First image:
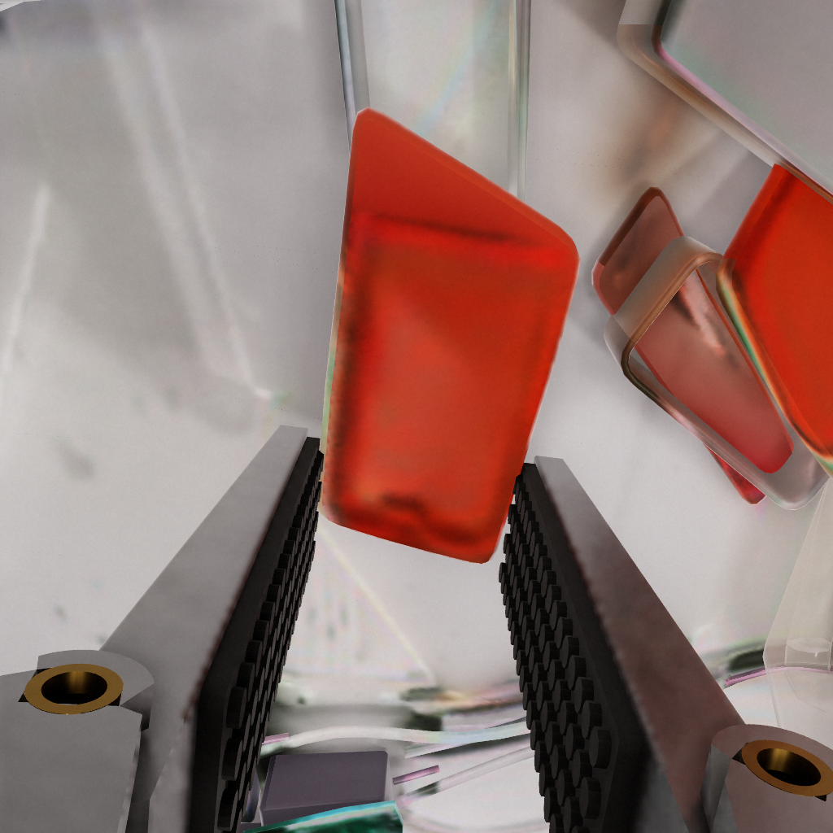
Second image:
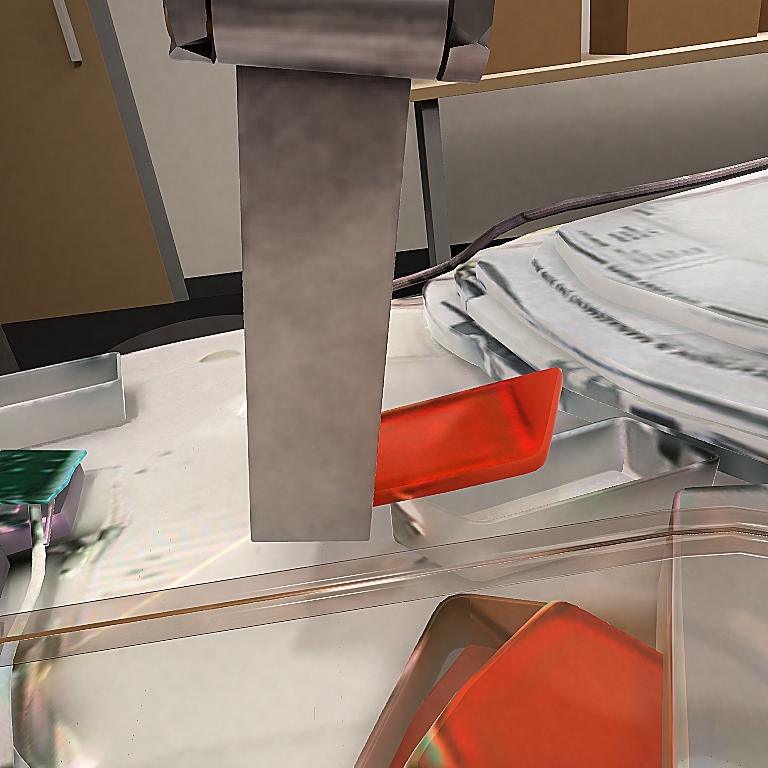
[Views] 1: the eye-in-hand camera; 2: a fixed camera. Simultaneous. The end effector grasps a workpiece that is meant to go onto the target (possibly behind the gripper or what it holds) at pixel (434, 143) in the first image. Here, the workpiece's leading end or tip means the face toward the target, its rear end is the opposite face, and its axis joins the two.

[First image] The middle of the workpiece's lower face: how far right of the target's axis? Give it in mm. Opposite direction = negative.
2.1

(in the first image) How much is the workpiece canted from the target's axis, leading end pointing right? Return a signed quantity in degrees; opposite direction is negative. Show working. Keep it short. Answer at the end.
Leading end at (439, 358)
10 mm back along its center line: (438, 395)
If it were straight, that would be at (438, 387)
The difference has a component of 0.5 px right
At about 7.52 px/mm, that's 0.5 / 7.52 = 0.1 mm
Its rear end leans asin(0.1 / 10) = 1° that way, so its leading end points left
So: -1

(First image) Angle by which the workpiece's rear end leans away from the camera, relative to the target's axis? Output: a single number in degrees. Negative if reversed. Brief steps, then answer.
Leading end at (439, 358)
10 mm back along its center line: (438, 395)
If it were straight, that would be at (438, 387)
The difference has a component of 8.1 px away from the camera
At about 6.85 px/mm, that's 8.1 / 6.85 = 1.2 mm
Its rear end leans asin(1.2 / 10) = 7° that way, so its leading end points toward the camera
So: 7

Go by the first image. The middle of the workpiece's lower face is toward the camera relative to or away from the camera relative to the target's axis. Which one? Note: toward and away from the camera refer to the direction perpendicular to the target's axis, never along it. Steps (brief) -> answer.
The first image: leading end at (439, 358), target at (434, 143)
The second image: leading end at (428, 453), target at (548, 467)
Let g be the gap along the axis, d the offset away from the first image's camera, and s the offset to the right in the first image
s ≈ 2.1 mm
In the first image it looks 29.3 mm out along the axis: 0.17 g + 0.98 d - 0.04 s = 29.3
In the second image it looks 2.6 mm out along the axis: 0.82 g - 0.22 d - 0.53 s = 2.6
Solving: g = 12.0 mm, d = 27.9 mm
So: Away
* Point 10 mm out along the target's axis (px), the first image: (433, 156)
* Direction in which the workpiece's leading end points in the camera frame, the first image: [0.03, -0.54, 0.84]
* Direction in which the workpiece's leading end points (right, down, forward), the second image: [0.24, 0.85, 0.47]
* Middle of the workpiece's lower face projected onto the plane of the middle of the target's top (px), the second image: (433, 498)
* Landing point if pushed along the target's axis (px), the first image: (440, 328)
